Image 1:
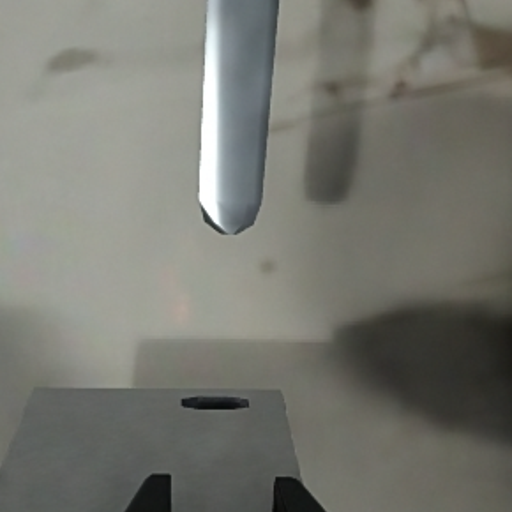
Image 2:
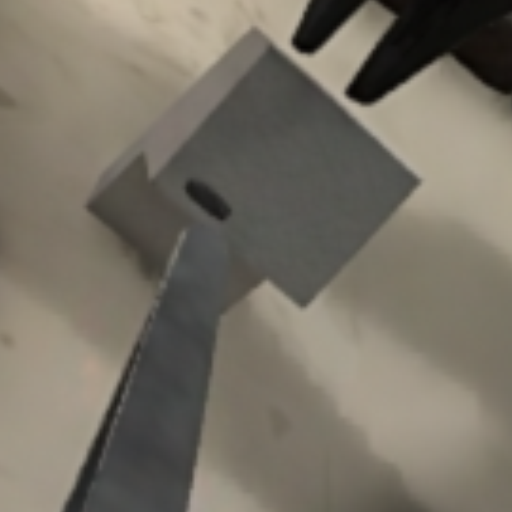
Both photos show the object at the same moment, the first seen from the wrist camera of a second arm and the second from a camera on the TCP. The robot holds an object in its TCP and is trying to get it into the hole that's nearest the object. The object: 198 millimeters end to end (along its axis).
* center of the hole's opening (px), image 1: [214, 402]
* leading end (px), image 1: [228, 233]
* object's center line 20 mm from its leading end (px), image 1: [234, 122]
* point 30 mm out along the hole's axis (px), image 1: [215, 249]
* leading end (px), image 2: [208, 237]
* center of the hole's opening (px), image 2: [208, 199]
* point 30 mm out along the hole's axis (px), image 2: [219, 235]
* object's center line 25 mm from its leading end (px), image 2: [193, 289]
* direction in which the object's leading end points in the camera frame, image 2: [0.22, -0.41, 0.88]
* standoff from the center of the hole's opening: 32.6 mm
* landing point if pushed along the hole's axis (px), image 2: [197, 197]
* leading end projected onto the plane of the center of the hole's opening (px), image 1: [226, 399]
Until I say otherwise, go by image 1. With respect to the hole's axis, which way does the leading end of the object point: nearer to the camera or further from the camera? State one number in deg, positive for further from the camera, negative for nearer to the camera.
-13
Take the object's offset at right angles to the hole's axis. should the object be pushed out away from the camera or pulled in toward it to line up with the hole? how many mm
pulled in toward the camera, 1.4 mm
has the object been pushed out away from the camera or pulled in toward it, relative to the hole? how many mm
pushed out away from the camera, 1.4 mm
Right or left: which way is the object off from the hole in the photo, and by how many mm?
Right, 2.2 mm
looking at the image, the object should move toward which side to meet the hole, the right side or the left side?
the left side
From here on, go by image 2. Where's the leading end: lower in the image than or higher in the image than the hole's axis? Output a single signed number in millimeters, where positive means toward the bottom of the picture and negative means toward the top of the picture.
-0.5
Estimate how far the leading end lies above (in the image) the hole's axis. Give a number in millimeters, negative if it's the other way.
0.5
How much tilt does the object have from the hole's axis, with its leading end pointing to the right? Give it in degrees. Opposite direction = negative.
11
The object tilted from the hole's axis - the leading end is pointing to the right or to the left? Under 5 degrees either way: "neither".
right
